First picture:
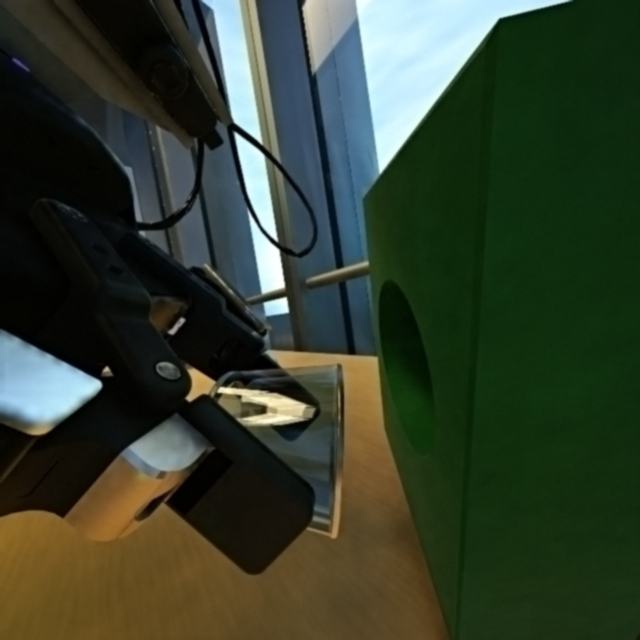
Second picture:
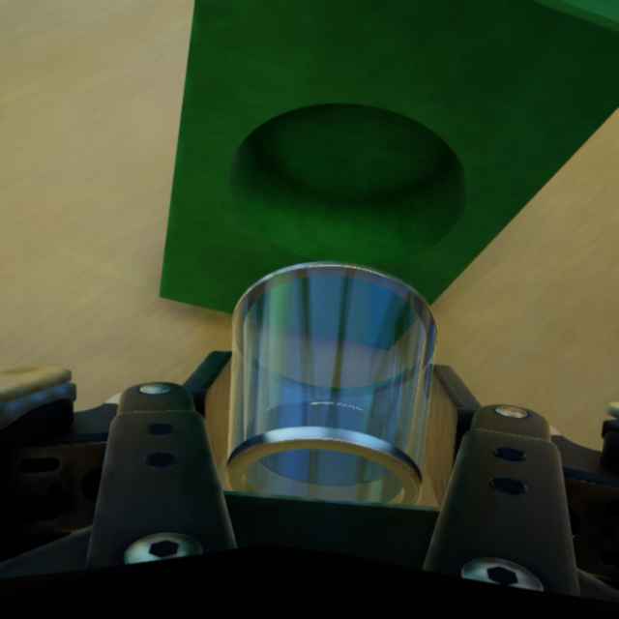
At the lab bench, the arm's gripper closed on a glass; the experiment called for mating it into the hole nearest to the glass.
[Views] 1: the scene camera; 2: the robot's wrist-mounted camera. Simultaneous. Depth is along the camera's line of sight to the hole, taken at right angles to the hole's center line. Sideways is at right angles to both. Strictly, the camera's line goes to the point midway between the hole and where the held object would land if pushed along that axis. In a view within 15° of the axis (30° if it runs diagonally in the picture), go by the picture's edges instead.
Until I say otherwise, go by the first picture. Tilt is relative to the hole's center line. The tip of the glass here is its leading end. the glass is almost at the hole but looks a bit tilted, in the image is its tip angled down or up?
its tip is angled down.
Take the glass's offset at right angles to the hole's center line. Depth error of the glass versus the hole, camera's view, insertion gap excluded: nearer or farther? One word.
farther
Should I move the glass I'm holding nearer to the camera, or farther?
I should move it nearer.
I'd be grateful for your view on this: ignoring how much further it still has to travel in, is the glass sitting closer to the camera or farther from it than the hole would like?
farther
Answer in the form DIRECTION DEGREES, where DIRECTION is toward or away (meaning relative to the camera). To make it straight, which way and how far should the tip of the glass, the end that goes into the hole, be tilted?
toward 6
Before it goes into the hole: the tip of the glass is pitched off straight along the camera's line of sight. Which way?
Away from the lens
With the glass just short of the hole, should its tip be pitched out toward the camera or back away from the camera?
Out toward the camera
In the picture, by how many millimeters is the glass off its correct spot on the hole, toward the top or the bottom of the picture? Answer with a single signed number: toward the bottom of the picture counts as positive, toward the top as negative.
+21.3 mm
